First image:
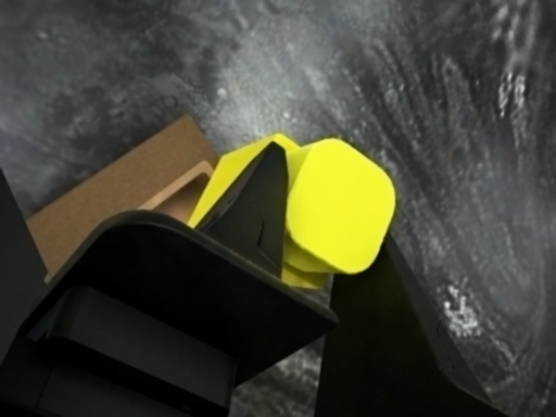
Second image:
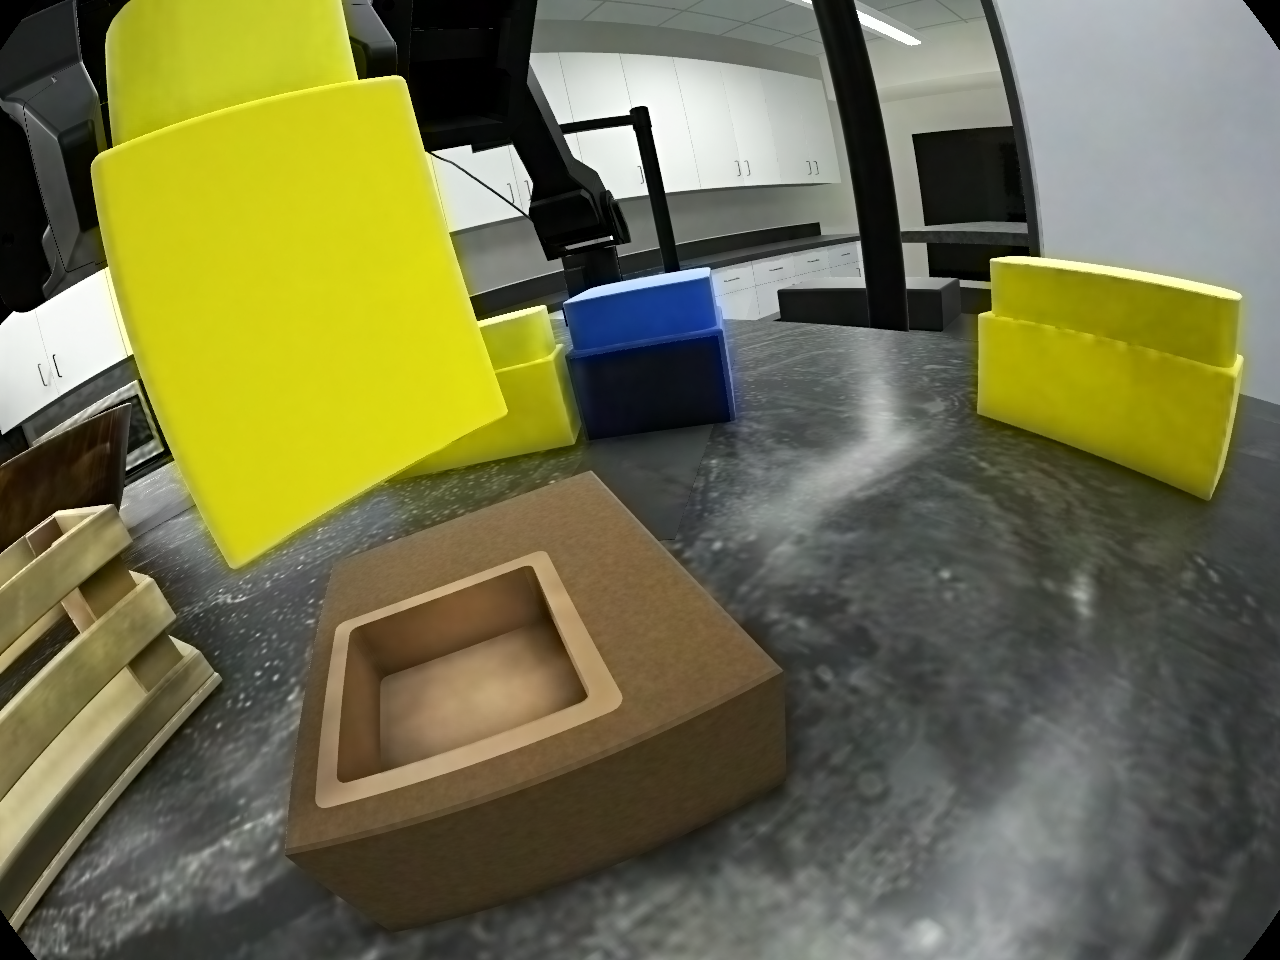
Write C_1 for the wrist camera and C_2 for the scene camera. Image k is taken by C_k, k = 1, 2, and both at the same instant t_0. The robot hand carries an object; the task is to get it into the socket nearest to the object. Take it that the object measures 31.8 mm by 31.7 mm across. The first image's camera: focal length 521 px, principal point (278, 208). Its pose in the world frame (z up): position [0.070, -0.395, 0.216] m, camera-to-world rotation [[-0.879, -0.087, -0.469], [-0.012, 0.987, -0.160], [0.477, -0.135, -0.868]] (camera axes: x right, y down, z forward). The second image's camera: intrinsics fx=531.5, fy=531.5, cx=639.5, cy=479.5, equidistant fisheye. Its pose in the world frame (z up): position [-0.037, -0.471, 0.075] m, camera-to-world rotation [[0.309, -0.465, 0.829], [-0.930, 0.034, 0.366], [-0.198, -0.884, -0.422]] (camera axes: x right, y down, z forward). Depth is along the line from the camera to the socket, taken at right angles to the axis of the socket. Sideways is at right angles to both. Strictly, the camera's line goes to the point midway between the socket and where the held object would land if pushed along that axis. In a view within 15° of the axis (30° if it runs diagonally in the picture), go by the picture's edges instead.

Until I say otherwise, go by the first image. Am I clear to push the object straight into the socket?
Not yet. Swing the object's rear end 3° up in the image, pivoting on its leading end. Twist it 25° clockwise, as seen from its rear end. Shift the object 3.8 mm towards the camera. Then push it straight in.
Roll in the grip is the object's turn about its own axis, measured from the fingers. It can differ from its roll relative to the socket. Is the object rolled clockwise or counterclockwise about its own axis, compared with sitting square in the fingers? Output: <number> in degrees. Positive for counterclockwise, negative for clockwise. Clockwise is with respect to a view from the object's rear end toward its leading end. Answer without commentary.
1
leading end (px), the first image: (241, 219)
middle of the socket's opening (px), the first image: (197, 234)
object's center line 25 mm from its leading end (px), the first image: (278, 214)
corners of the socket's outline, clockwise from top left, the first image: (130, 225), (204, 170), (257, 243), (190, 302)
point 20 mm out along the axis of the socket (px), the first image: (217, 229)
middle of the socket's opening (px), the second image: (445, 660)
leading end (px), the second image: (341, 468)
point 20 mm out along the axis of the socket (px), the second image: (389, 550)
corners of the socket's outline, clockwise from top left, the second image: (350, 629), (531, 563), (592, 697), (336, 785)
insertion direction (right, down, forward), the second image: [0.20, 0.88, 0.42]
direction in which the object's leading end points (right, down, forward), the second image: [0.26, 0.88, 0.40]
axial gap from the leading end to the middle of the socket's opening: 33.6 mm
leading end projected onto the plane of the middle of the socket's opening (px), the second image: (445, 677)
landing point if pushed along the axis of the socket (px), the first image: (205, 229)
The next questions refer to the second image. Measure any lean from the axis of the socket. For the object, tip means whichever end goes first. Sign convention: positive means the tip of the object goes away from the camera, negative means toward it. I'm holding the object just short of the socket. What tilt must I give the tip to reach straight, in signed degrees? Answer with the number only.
3
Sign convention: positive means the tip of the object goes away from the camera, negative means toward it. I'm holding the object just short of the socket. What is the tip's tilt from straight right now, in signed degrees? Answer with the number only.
-3
